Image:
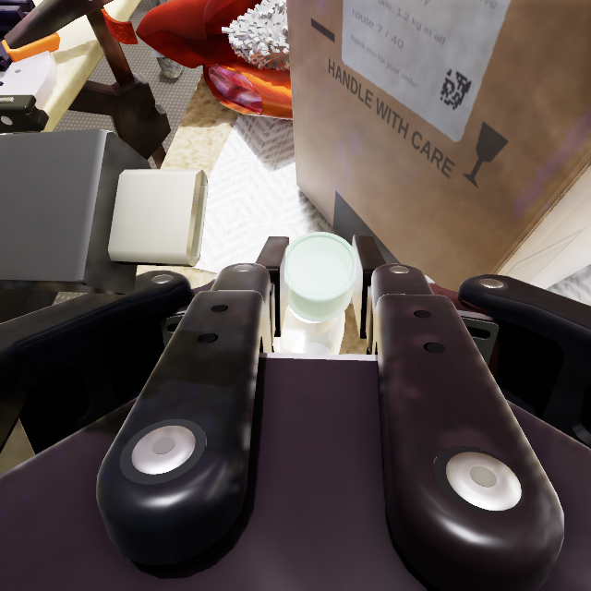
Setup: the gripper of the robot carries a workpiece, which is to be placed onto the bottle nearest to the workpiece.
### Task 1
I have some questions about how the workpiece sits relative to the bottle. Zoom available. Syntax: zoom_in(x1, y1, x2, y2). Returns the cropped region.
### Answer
zoom_in(250, 230, 350, 330)
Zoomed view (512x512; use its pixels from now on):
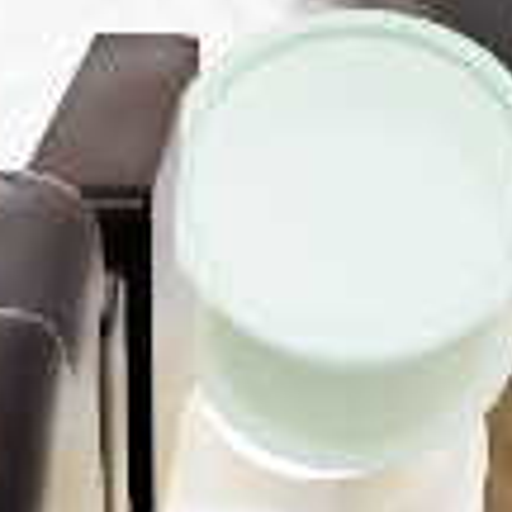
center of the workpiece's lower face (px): (349, 313)
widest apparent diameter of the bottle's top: 254 px
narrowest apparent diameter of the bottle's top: 225 px
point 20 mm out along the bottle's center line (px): (323, 230)
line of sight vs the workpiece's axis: 24.3°
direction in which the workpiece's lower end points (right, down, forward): [0.04, 0.40, 0.92]
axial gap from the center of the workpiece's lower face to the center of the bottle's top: 8.0 mm
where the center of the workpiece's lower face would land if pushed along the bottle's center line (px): (347, 362)
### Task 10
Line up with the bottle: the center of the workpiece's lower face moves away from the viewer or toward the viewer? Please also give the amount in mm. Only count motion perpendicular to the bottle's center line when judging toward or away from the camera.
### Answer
toward, 0.2 mm
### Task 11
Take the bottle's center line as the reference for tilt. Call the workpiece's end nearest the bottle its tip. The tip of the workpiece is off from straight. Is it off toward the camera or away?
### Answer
away
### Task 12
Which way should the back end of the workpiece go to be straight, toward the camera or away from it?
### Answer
Away from the camera, by 3.5°.
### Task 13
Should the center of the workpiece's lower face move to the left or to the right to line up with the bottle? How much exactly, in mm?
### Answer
left, 2.0 mm
